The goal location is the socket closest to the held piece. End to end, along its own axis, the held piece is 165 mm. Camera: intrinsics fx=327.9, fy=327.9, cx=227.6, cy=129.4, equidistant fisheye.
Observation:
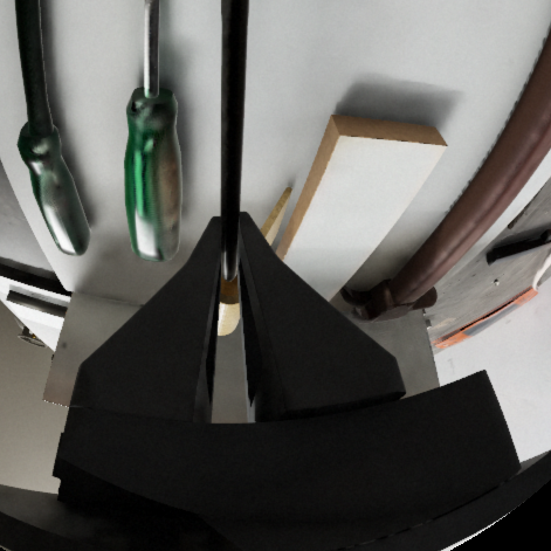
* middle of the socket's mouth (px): (229, 285)
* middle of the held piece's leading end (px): (228, 280)
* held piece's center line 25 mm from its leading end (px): (229, 240)
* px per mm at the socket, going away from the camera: 2.1
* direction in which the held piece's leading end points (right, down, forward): [-0.01, 0.88, 0.47]
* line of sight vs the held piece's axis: 36°
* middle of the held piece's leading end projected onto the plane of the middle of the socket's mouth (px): (228, 282)
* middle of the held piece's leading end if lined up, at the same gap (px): (229, 283)

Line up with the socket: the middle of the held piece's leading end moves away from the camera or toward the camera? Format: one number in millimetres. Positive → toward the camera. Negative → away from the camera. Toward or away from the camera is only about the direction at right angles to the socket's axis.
1.4

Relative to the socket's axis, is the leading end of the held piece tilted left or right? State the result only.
right

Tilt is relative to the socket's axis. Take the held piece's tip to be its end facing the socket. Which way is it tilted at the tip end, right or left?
right

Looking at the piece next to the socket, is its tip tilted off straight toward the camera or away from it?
Its tip is tilted off toward the camera.

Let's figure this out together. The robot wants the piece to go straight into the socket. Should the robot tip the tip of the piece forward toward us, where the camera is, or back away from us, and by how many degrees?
Back away from us, 9 degrees.
